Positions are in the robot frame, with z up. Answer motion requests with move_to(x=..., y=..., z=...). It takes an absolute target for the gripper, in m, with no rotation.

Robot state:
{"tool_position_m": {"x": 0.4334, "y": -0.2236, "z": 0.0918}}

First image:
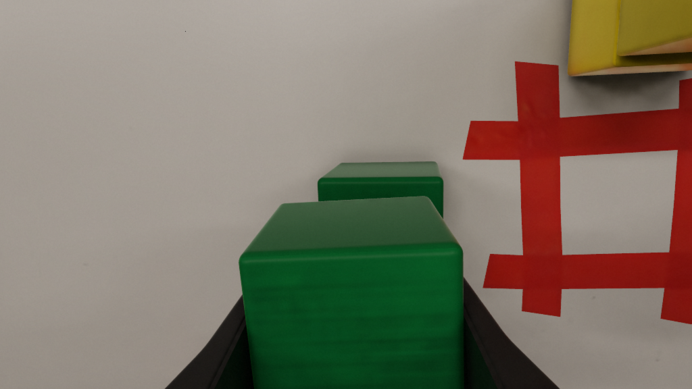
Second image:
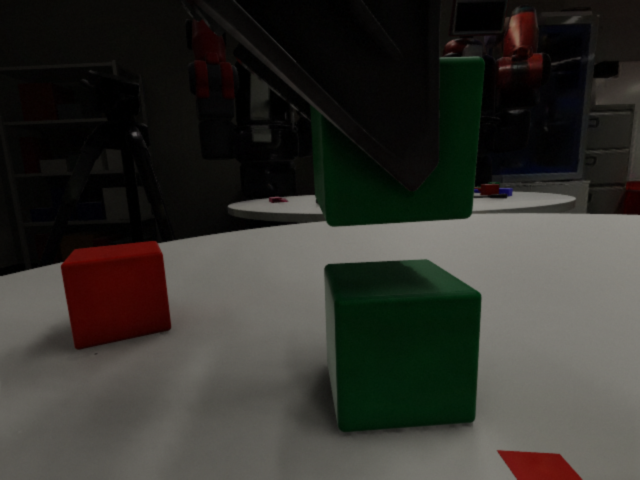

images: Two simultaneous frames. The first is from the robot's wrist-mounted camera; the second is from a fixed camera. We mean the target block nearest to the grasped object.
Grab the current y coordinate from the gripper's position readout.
-0.2236 m

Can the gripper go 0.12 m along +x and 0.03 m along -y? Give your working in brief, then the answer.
Now at {"x": 0.4334, "y": -0.2236, "z": 0.0918}
Move by {"x": 0.1200, "y": -0.0300, "z": 0.0000}
x: 0.4334 + 0.1200 = 0.5534
y: -0.2236 - 0.0300 = -0.2536
z: 0.0918 + 0.0000 = 0.0918
So: move_to(x=0.5534, y=-0.2536, z=0.0918)
